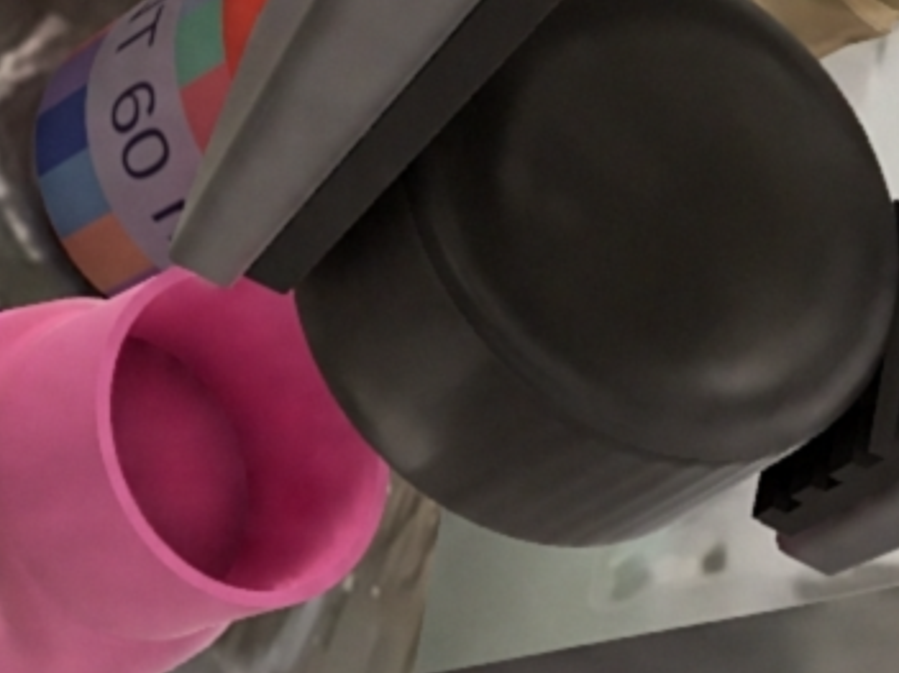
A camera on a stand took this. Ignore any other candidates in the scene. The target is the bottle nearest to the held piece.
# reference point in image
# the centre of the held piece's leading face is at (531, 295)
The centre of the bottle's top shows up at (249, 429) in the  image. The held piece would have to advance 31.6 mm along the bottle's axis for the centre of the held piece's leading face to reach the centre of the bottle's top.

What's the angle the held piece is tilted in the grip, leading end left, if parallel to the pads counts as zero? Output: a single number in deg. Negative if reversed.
0

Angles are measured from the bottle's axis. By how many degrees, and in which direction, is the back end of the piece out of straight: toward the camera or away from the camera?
10°, toward the camera

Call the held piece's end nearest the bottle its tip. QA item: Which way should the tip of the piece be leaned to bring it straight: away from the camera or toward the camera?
The tip should be leaned 10° toward the camera.

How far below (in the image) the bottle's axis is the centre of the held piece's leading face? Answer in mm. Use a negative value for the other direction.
-1.5

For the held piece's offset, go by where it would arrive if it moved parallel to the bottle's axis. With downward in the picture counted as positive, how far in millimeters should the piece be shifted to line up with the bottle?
+1.5 mm

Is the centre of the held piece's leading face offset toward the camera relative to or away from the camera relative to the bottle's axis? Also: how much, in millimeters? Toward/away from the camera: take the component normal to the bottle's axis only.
away, 1.7 mm

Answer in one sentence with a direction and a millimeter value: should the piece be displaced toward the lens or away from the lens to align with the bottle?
It should be displaced 1.7 mm toward the lens.

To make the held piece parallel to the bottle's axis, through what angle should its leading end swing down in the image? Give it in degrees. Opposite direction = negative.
-11

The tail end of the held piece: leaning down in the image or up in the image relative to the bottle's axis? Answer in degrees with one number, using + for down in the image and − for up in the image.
-11
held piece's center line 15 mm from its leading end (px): (647, 199)
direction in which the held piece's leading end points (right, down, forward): [-0.36, 0.37, 0.86]
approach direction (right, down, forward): [-0.58, 0.25, 0.78]
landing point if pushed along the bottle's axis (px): (258, 405)
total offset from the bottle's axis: 2.3 mm
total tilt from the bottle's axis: 15°
